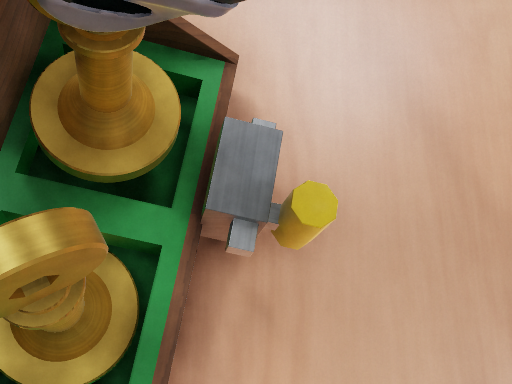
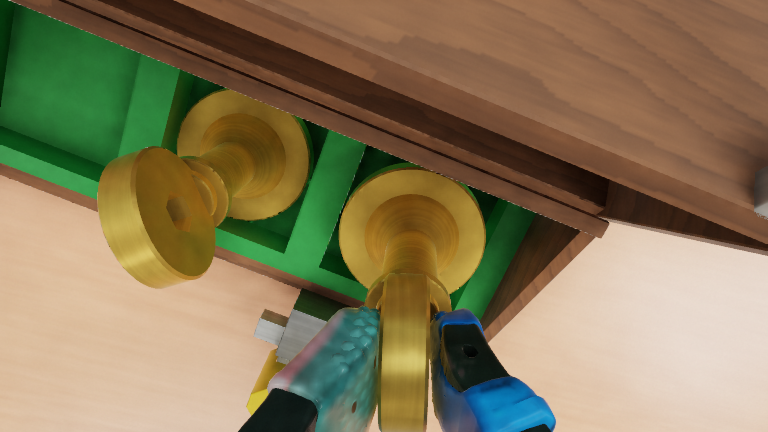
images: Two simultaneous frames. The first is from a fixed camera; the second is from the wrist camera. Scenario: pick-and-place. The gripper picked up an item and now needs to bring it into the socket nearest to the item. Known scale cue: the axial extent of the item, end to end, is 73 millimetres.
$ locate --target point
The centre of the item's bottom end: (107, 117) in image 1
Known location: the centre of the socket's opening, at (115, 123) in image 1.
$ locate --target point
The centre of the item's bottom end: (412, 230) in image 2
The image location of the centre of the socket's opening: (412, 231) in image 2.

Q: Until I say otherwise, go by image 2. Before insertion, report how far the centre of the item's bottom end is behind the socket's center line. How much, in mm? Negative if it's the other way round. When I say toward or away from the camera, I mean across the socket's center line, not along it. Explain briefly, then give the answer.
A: Image 2: leading end at (412, 230), socket at (412, 231)
Image 1: leading end at (107, 117), socket at (115, 123)
Let g be the gap along the axis, d the offset away from image 2's camera, and s the offset to the right in image 2
s ≈ -0.1 mm
In image 2 it looks -0.2 mm out along the axis: 0.36 g + 0.93 d = -0.2
In image 1 it looks 1.8 mm out along the axis: 0.45 g + 0.02 d + 0.89 s = 1.8
Solving: g = 4.3 mm, d = -1.9 mm
=> -1.9
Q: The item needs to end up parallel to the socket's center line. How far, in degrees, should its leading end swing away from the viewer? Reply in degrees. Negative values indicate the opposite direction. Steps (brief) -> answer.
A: If it were straight, the item would be seen about 21° from end-on
It's seen about 22° from end-on
Its tail end leans 22 - 21 = 1° away from the viewer, so its leading end points toward the viewer
=> 1
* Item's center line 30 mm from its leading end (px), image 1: (104, 56)
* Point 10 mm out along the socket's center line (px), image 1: (113, 106)
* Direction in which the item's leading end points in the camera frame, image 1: [-0.22, 0.34, 0.91]
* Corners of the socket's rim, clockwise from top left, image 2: (369, 134), (514, 193), (450, 318), (317, 267)
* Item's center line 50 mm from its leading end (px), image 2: (406, 325)
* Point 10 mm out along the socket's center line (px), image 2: (411, 244)
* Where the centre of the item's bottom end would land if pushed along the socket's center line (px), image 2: (412, 225)
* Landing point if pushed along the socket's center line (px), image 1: (108, 123)
